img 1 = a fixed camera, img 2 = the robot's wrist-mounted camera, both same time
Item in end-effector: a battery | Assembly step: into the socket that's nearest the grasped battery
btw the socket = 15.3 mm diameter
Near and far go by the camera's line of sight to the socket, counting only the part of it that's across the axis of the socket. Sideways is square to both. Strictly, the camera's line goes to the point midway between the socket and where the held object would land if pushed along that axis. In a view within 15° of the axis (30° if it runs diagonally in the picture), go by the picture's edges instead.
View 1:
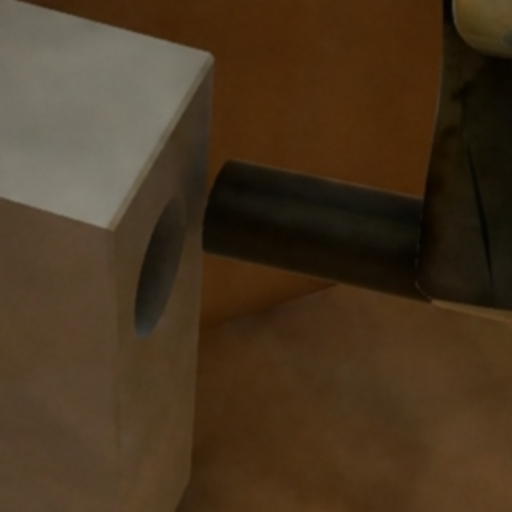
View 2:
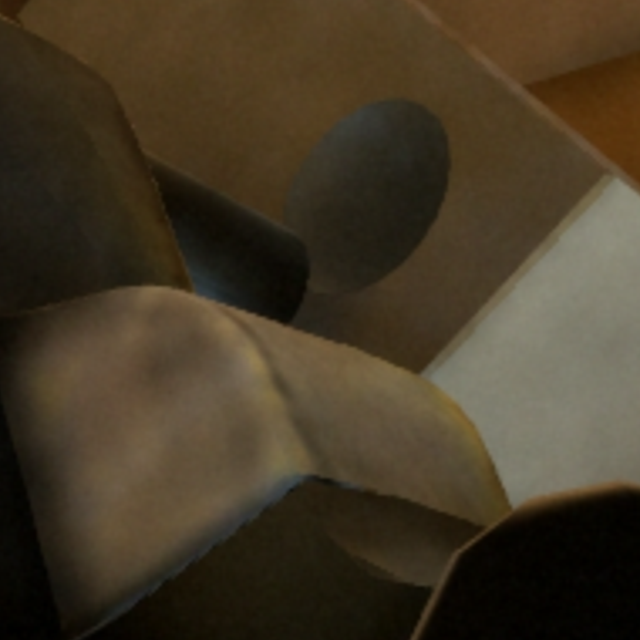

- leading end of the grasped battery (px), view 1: (214, 206)
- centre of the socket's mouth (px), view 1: (161, 267)
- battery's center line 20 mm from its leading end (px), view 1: (391, 245)
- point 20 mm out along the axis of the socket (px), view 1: (340, 321)
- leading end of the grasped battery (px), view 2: (256, 293)
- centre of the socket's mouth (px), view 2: (361, 195)
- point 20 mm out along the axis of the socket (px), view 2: (167, 69)
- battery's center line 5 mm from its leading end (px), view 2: (211, 270)
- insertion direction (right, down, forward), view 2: [0.73, 0.39, 0.56]
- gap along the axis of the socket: 2.4 mm
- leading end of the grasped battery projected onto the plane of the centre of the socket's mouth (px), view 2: (278, 305)
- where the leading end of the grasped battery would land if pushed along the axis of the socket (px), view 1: (194, 200)
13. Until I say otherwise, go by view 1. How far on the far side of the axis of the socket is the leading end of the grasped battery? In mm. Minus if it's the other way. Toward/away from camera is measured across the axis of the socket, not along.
6.5
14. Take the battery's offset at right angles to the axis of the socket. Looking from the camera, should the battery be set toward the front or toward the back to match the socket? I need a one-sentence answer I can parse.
It should be set toward the front.
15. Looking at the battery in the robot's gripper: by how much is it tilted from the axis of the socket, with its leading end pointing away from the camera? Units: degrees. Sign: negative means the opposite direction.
3
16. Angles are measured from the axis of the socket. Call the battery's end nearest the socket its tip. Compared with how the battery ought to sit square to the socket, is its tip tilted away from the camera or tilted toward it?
Away from the camera
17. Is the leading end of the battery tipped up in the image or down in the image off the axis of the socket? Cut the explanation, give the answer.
down
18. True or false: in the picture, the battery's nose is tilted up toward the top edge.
False
